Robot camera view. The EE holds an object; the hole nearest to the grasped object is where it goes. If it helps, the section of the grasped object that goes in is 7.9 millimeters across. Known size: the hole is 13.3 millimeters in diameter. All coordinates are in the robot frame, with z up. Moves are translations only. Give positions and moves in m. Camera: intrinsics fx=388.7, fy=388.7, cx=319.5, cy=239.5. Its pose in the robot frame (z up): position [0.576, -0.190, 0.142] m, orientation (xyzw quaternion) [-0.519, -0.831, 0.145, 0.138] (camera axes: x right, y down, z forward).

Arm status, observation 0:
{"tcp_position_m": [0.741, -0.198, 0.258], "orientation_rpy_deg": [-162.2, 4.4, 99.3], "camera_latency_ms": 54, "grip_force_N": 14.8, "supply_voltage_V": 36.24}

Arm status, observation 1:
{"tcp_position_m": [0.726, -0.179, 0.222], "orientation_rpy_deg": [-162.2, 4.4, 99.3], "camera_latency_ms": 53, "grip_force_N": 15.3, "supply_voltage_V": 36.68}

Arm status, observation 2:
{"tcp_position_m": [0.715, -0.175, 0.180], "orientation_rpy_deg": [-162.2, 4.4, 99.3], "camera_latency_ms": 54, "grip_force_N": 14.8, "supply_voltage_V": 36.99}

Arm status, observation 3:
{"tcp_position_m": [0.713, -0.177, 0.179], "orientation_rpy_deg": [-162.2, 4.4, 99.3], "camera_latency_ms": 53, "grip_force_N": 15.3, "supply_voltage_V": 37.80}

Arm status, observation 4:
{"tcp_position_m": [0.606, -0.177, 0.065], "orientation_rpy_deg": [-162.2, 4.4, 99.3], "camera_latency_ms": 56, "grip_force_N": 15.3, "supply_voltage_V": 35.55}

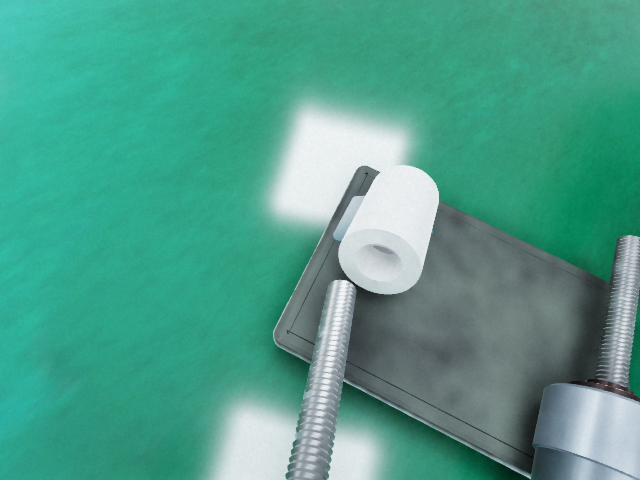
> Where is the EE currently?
[0.606, -0.177, 0.065]
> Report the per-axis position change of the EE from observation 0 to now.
[-0.135, 0.021, -0.193]
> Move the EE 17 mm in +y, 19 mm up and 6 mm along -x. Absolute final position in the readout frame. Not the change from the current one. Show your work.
Now at [0.606, -0.177, 0.065]
Move by [-0.006, 0.017, 0.019]
x: 0.606 - 0.006 = 0.600
y: -0.177 + 0.017 = -0.160
z: 0.065 + 0.019 = 0.084
Answer: [0.600, -0.160, 0.084]
